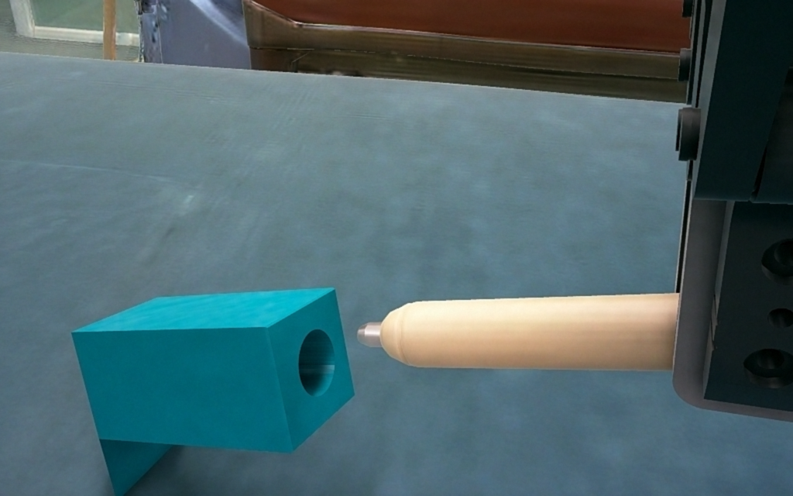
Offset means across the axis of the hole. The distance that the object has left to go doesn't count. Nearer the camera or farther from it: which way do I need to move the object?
Farther from it.
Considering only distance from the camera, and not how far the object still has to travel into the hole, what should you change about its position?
Move it farther from the camera
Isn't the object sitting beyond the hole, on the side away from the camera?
No
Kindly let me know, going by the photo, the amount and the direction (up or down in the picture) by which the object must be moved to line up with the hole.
Down, 5.7 mm
